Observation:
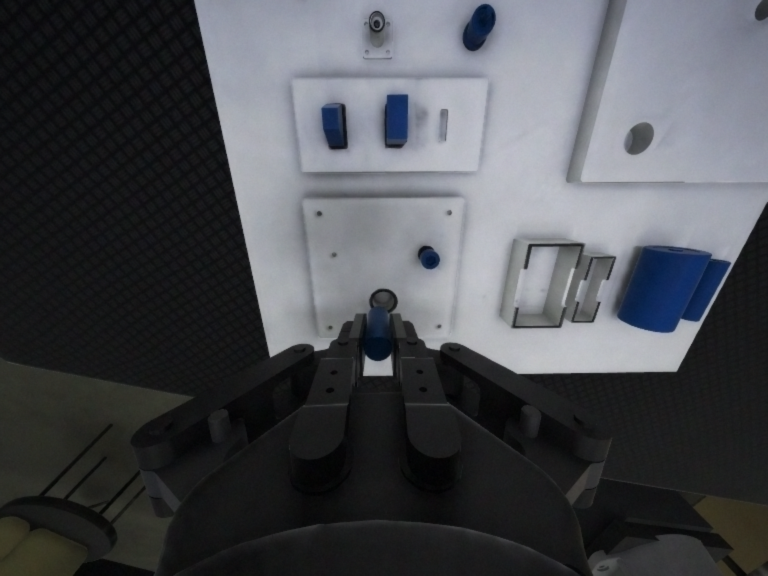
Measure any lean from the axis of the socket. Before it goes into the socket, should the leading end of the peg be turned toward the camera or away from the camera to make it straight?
toward
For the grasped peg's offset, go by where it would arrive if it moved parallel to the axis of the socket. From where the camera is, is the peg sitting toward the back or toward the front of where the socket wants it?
back
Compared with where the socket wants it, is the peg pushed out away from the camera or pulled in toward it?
Pushed out
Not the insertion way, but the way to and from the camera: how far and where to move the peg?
5.4 mm closer to the camera
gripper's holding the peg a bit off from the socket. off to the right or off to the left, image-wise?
to the left
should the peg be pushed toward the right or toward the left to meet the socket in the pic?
toward the right
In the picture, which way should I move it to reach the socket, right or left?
right
